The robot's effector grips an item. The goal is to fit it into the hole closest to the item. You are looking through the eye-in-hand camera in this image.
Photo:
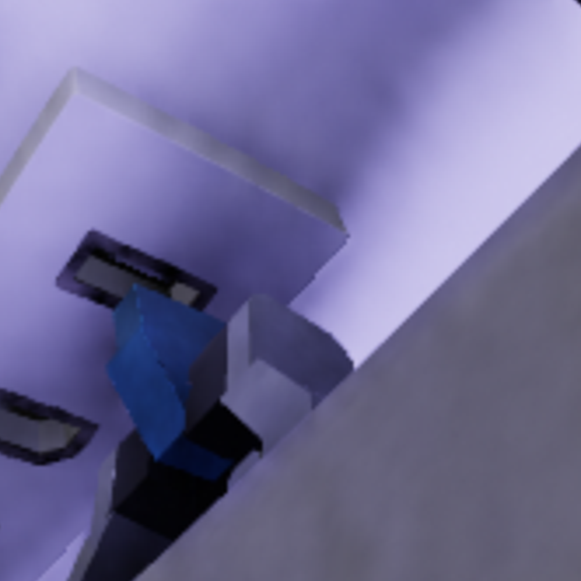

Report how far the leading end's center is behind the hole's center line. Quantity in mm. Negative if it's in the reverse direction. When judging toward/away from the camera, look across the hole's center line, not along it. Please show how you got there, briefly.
Leading end at (175, 319), hole at (137, 286)
Gap along the axis ≈ 7.8 mm
Pushed straight in, it lands at (169, 287)
Its miss has a component of 6.9 px away from the viewer
Scale that way ≈ 4.91 px/mm
Offset = 6.9 / 4.91 = 1.4 mm
Answer: 1.4

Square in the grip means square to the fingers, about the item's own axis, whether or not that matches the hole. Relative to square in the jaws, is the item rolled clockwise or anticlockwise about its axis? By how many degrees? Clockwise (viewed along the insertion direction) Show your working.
Across its leading end, its midline runs from (123, 298) to (224, 340)
Square in the fingers, that would run from (123, 297) to (224, 340)
So it's rolled about 1° anticlockwise
Answer: 1° anticlockwise

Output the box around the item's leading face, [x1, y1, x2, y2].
[112, 283, 236, 353]

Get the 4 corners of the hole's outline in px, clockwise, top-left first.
(96, 245), (201, 292), (175, 324), (71, 279)

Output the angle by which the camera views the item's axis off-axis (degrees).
42

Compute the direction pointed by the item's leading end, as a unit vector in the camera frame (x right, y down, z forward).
[-0.12, -0.73, 0.67]

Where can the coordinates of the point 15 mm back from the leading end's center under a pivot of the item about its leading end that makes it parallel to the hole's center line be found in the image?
(188, 388)
